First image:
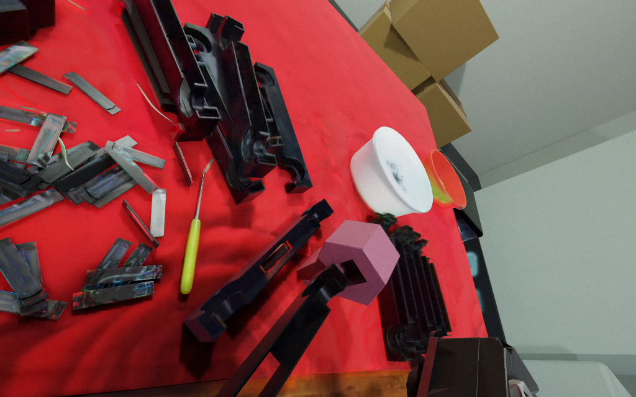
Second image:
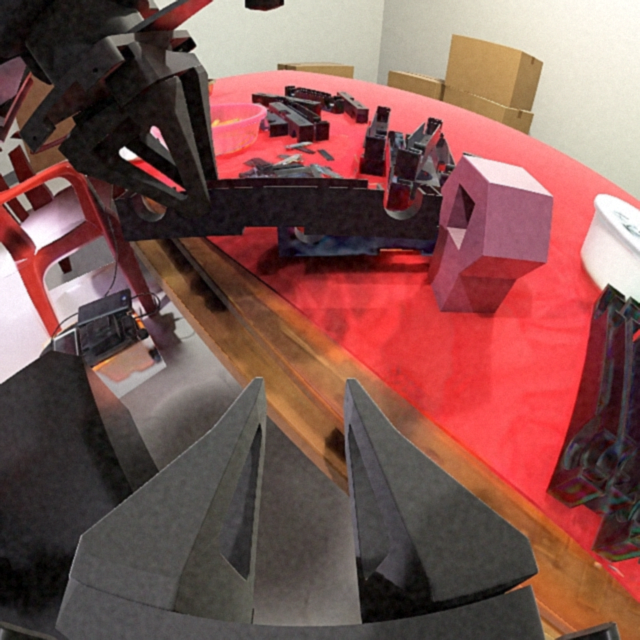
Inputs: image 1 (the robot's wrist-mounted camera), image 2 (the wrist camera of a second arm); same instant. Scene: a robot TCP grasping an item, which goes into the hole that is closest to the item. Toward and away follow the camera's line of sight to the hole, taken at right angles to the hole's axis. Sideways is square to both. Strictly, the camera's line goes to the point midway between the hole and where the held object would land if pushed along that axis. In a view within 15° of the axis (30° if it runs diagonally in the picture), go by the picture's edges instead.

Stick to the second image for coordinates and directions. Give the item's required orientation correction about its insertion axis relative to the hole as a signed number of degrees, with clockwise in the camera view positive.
9°
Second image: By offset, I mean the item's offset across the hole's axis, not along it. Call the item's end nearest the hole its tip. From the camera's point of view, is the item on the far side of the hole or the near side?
The far side
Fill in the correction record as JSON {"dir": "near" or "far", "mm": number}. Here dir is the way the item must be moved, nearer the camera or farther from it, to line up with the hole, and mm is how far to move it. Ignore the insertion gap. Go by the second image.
{"dir": "near", "mm": 9}
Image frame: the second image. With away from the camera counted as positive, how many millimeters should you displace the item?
-9 mm
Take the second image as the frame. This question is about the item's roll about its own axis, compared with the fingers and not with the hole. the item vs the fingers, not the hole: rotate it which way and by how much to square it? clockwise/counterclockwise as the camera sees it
clockwise, 9°
